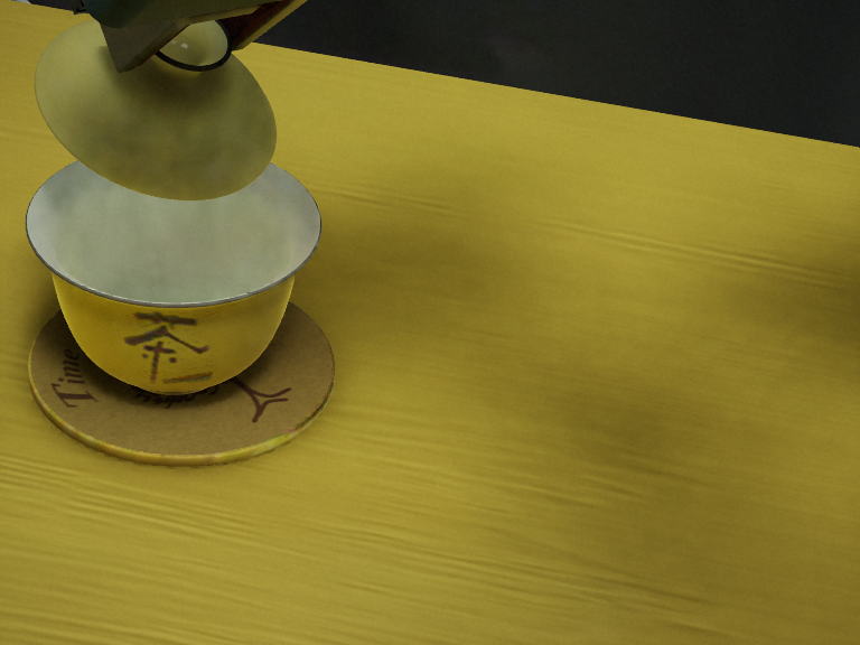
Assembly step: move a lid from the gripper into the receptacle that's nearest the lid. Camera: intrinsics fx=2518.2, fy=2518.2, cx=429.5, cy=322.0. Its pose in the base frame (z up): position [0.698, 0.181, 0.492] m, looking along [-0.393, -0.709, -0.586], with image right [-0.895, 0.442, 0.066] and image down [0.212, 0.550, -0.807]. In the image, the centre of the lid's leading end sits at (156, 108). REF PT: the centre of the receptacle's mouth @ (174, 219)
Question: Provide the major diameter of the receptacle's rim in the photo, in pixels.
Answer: 283

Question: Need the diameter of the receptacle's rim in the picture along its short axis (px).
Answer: 156

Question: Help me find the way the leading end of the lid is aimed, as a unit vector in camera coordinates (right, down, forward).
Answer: [-0.36, 0.63, 0.69]

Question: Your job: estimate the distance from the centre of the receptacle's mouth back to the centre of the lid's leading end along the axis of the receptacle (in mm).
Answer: 37.7

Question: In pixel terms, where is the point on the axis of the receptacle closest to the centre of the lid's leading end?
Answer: (175, 114)

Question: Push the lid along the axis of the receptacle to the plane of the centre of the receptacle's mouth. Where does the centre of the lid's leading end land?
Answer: (156, 214)

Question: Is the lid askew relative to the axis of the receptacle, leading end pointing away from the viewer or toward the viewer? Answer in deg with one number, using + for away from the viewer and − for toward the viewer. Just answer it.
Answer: +12

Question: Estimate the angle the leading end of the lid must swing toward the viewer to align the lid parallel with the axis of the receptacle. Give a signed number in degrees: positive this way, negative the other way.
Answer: +12

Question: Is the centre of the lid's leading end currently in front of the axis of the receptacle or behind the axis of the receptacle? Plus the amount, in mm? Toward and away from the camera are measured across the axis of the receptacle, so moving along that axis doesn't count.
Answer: 3.1 mm behind

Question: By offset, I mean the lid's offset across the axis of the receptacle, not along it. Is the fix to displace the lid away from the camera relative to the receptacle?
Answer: No

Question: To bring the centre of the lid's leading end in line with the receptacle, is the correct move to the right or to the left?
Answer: Right

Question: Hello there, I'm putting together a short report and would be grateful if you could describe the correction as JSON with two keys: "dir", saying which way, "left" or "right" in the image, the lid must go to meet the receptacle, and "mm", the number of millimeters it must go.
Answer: {"dir": "right", "mm": 5.6}

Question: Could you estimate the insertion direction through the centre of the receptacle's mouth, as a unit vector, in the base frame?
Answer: [0.00, 0.00, -1.00]

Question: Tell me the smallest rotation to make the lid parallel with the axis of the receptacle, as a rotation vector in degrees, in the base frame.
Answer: [17, 11, 0]

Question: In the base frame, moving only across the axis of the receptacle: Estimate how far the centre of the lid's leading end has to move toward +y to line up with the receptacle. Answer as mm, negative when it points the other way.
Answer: +4.9

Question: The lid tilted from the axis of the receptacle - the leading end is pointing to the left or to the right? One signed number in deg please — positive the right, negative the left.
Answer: -16

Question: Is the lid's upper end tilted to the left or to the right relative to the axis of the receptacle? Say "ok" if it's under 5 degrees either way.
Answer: Right
